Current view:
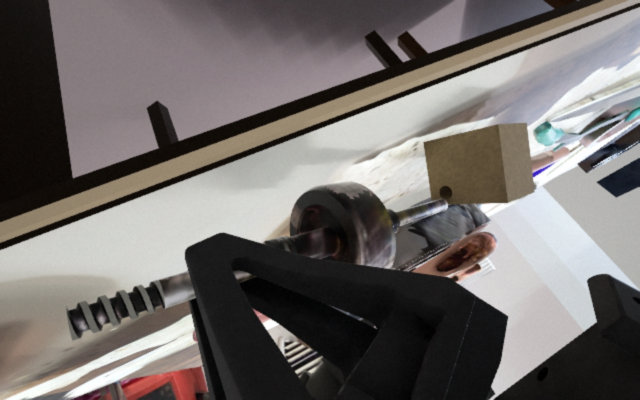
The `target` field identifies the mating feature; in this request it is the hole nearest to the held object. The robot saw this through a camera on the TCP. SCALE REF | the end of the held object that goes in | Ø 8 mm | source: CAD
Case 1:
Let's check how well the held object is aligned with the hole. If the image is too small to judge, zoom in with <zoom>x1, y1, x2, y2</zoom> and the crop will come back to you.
<zoom>380, 150, 480, 250</zoom>
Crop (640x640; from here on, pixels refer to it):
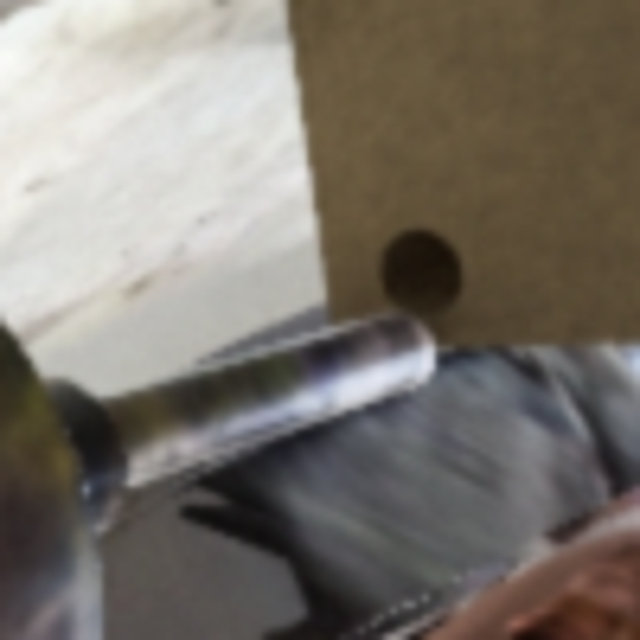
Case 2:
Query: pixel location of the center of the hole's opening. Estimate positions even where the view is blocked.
(420, 273)
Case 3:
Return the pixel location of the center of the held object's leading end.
(401, 349)
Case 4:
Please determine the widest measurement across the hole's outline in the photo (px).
90 px
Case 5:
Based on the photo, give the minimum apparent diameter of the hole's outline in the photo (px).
80 px
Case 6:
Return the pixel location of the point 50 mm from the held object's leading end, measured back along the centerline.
(106, 443)
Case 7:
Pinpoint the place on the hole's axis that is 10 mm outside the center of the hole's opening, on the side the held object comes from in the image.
(361, 289)
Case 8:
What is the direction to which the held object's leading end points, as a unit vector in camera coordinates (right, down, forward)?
[0.76, -0.15, 0.63]
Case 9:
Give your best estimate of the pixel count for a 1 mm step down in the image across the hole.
10.1
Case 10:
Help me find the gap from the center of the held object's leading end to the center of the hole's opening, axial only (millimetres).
0.8 mm
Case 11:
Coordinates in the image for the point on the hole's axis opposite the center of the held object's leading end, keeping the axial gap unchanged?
(415, 274)
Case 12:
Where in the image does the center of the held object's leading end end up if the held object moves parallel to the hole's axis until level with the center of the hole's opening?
(405, 347)
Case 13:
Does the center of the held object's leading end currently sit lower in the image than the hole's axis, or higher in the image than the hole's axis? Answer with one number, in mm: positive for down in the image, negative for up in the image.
6.7
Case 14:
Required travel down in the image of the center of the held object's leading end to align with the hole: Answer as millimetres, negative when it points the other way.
-6.7
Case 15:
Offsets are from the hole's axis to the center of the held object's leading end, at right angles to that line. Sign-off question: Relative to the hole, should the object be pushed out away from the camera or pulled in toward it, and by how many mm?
In toward the camera, 4.3 mm
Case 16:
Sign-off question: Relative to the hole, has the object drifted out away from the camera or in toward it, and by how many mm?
Out away from the camera, 4.3 mm
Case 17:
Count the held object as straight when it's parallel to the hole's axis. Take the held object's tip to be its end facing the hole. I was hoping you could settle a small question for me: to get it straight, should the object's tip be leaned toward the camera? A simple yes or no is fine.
Yes
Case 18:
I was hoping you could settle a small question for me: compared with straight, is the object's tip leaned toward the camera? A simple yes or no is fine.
No
